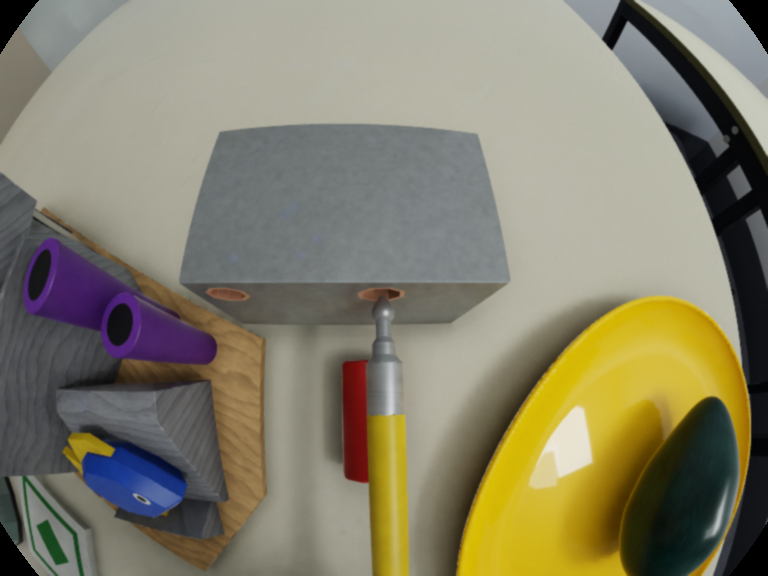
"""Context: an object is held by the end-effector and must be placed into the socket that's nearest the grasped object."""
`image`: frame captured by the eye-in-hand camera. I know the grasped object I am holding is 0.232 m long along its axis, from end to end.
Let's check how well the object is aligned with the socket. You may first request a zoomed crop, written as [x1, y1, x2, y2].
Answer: [320, 270, 440, 390]
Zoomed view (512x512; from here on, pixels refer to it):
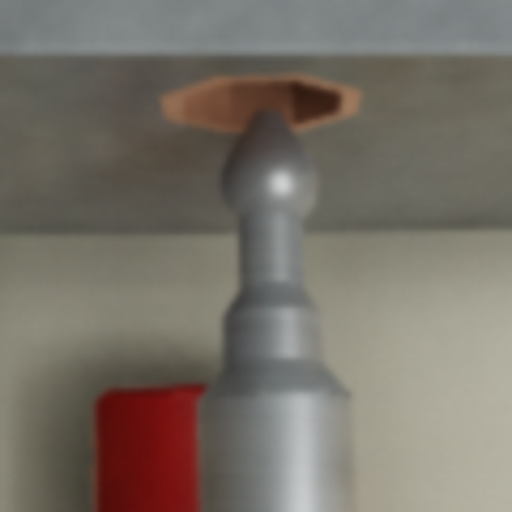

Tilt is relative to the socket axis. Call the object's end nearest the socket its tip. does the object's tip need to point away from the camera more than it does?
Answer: no

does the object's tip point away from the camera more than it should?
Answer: yes
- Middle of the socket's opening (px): (261, 105)
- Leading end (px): (267, 113)
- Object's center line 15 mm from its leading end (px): (274, 356)
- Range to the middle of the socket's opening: 8.2 cm
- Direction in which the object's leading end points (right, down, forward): [-0.03, -0.93, 0.36]

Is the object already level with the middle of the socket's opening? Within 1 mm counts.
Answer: Yes
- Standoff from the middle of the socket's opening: 0.6 mm
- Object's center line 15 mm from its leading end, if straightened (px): (274, 357)
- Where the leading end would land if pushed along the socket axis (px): (266, 103)
